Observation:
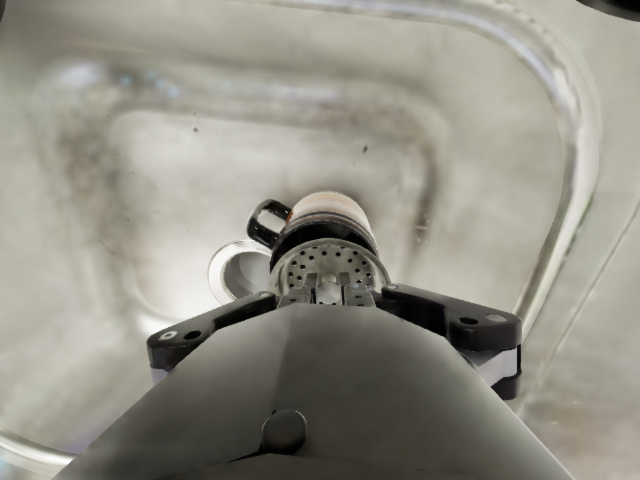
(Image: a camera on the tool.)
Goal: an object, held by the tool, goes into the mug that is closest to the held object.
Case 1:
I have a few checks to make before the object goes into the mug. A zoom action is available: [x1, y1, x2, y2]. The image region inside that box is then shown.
[240, 160, 450, 370]
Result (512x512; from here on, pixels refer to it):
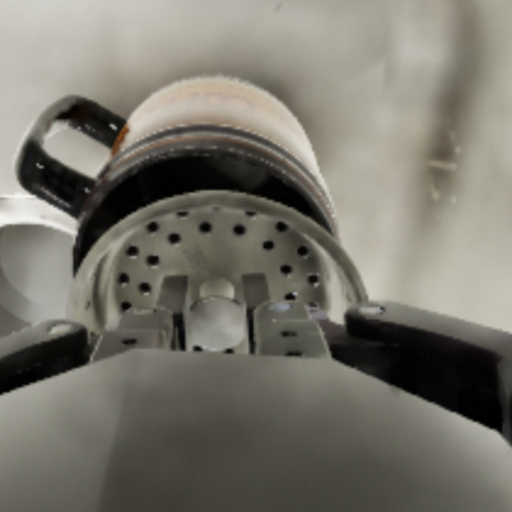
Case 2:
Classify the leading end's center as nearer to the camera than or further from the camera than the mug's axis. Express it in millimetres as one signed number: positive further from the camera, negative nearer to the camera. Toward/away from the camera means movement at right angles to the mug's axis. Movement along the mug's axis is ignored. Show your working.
Leading end at x=217, y=291, mug at x=205, y=280
Gap along the axis ≈ 6.5 mm
Pushed straight in, it lands at x=217, y=281
Its miss has a component of 0.4 px further from the camera
Scale that way ≈ 2.82 px/mm
Offset = 0.4 / 2.82 = 0.1 mm
Answer: +0.1
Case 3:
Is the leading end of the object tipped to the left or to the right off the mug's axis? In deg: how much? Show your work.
Leading end at x=217, y=291
20 mm back along its center line: x=216, y=331
If it were straight, that would be at x=216, y=329
The difference has a component of 0.2 px to the right
At about 3.67 px/mm, that's 0.2 / 3.67 = 0.1 mm
Its tail end leans asin(0.1 / 20) = 0° that way
Answer: 0°
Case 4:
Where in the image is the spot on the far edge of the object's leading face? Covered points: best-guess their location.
x=213, y=375
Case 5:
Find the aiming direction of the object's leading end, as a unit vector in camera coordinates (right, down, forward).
[0.05, -0.40, 0.92]
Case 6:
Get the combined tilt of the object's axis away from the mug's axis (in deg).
2
